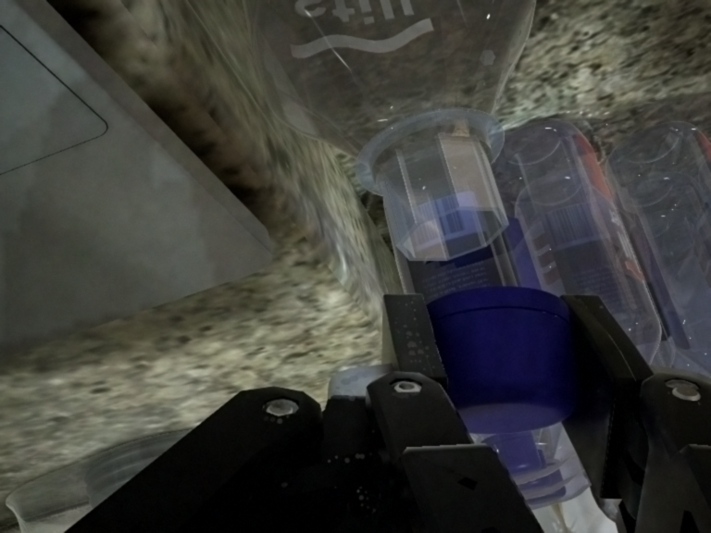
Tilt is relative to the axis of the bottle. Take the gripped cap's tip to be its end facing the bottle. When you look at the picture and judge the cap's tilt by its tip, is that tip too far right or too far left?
The tip is too far right.

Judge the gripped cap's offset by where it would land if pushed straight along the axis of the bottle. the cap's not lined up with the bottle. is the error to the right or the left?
to the right
